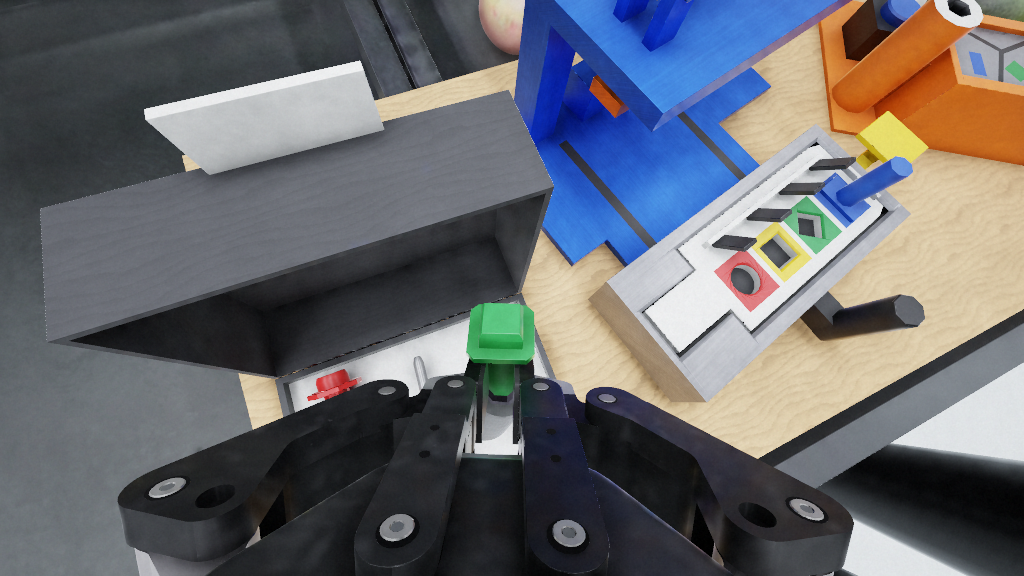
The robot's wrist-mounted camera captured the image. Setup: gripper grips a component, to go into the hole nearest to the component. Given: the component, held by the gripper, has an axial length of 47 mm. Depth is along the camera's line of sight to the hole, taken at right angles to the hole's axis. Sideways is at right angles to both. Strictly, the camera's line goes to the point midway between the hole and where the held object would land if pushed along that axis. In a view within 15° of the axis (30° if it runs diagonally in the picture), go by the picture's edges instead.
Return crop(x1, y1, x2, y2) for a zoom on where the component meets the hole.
crop(460, 330, 570, 440)
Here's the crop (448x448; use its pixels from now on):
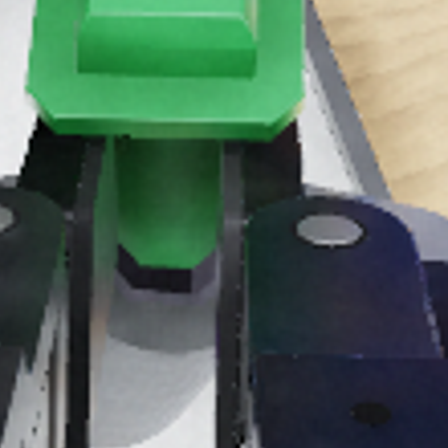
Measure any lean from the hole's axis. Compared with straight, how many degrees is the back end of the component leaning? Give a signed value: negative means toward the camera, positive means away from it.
+2°
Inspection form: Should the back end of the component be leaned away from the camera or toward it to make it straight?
The back end should be leaned 2° toward the camera.
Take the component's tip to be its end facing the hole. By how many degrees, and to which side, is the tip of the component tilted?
13° to the right
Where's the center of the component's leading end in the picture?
(170, 209)
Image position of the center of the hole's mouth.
(168, 216)
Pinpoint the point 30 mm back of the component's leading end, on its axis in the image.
(169, 57)
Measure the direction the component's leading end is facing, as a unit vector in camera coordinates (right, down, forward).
[-0.02, 0.65, 0.76]
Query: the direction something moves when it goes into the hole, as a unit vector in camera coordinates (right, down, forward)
[-0.21, 0.53, 0.82]
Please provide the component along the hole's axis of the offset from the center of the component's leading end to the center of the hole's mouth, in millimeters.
3 mm
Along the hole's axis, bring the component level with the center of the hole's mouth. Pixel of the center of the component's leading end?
(166, 217)
